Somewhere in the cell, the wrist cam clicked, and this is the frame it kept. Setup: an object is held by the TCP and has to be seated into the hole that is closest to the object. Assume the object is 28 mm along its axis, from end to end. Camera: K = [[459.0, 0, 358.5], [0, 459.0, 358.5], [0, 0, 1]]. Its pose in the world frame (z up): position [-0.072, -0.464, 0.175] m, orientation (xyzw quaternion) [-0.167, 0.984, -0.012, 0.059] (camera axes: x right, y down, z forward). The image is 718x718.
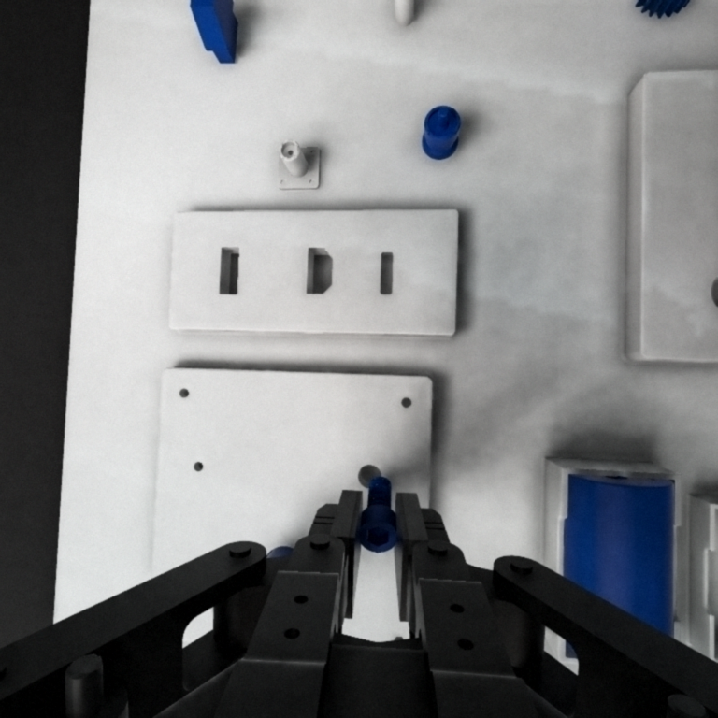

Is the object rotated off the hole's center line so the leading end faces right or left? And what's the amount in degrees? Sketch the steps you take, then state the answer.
Leading end at (380, 485)
20 mm back along its center line: (378, 520)
If it were straight, that would be at (376, 498)
The difference has a component of 2.1 px right
At about 3.01 px/mm, that's 2.1 / 3.01 = 0.7 mm
Its tail end leans asin(0.7 / 20) = 2° that way, so its leading end points left
=> Left, 2°
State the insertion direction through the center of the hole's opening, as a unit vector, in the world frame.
[0.00, 0.00, -1.00]
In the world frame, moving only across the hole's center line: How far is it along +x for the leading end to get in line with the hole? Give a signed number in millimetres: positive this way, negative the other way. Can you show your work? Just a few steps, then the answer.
Move right ≈ -4.4 mm, along [-0.94, -0.33, 0.00]
Move toward the bottom of the picture ≈ -1.9 mm, along [-0.33, 0.94, 0.00]
x: -4.4 × -0.94 + -1.9 × -0.33 = 4.8 mm
=> 4.8
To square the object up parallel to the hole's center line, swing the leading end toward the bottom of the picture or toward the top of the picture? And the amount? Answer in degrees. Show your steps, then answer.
Leading end at (380, 485)
20 mm back along its center line: (378, 520)
If it were straight, that would be at (376, 498)
The difference has a component of 22.2 px toward the bottom of the picture
At about 3.06 px/mm, that's 22.2 / 3.06 = 7.3 mm
Its tail end leans asin(7.3 / 20) = 21° that way, so its leading end points toward the top of the picture
=> Down, 21°
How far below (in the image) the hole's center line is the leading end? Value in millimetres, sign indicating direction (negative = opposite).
1.9
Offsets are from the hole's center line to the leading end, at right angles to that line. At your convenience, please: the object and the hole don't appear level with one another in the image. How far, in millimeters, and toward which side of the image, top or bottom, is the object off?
Toward the bottom, 1.9 mm
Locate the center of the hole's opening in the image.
(369, 476)
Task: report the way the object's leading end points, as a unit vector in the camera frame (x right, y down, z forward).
[0.07, -0.32, 0.94]
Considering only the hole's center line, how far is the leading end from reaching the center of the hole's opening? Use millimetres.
Hard to tell from nearly end-on: probably 0 to 17 mm. A look from the side would help.
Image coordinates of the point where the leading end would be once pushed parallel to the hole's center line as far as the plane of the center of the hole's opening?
(381, 481)
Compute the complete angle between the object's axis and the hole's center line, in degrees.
21°
